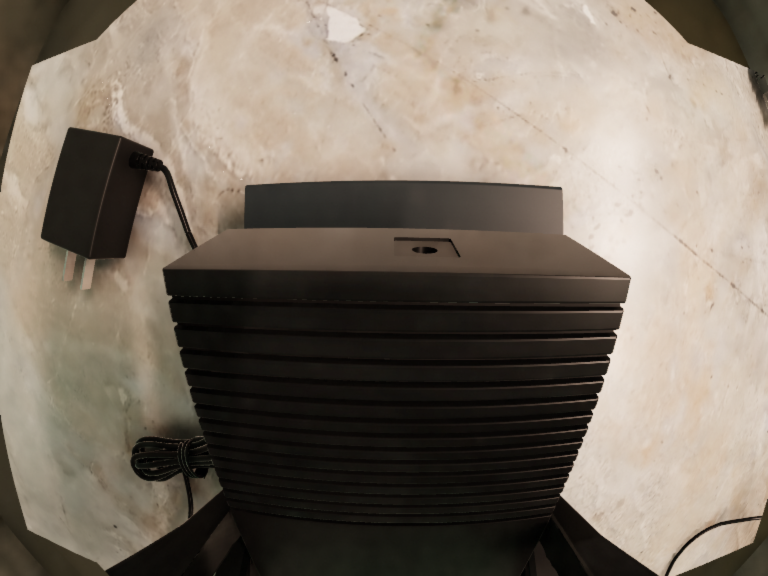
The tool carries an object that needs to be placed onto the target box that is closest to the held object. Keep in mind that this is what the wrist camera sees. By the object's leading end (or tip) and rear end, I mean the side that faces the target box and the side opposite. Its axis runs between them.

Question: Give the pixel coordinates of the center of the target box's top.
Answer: (403, 432)

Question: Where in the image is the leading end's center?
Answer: (390, 486)

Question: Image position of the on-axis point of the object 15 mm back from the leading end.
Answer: (390, 529)

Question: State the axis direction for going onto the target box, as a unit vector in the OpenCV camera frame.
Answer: [0.02, -0.08, 1.00]

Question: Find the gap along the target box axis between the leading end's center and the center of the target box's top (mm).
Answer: 22.5

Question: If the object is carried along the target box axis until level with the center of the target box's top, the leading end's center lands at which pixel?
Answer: (391, 449)

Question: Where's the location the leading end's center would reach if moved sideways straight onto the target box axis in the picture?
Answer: (406, 467)

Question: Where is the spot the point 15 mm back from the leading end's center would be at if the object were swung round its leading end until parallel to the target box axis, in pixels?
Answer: (390, 518)

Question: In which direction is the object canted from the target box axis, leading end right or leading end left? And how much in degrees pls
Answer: 1° right

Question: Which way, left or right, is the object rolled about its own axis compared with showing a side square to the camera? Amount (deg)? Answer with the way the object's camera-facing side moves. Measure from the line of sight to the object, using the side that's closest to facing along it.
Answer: 1° right

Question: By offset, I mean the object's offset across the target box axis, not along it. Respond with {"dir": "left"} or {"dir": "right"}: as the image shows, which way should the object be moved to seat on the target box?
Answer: {"dir": "right"}

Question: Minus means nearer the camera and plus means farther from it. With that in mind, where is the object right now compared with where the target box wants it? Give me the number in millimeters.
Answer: +5.9 mm

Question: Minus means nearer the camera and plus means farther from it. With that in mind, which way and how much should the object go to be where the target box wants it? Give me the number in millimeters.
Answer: -5.9 mm

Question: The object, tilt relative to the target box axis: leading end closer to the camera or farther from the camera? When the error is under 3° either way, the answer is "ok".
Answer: closer

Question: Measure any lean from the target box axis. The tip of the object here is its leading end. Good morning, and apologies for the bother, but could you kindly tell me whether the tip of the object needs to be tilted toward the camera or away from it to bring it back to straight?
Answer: Away

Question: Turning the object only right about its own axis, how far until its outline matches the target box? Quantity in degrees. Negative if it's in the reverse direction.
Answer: -1

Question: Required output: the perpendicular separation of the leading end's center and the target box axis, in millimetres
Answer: 7.3
